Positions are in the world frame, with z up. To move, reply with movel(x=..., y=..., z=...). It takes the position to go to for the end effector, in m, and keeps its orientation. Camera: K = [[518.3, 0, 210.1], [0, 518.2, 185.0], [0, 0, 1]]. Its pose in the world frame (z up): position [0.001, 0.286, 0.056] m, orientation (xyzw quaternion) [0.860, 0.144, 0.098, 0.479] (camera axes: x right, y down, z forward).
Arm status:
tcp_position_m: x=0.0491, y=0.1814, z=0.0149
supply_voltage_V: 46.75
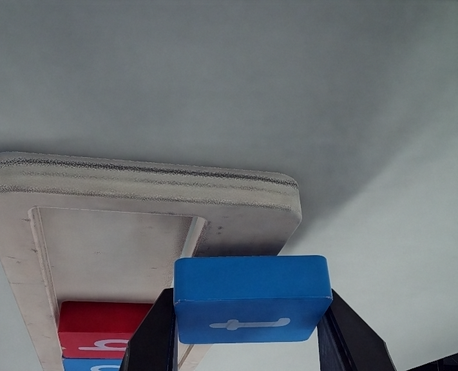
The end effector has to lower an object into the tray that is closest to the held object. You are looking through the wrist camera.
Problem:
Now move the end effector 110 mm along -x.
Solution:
movel(x=-0.0609, y=0.1814, z=0.0149)
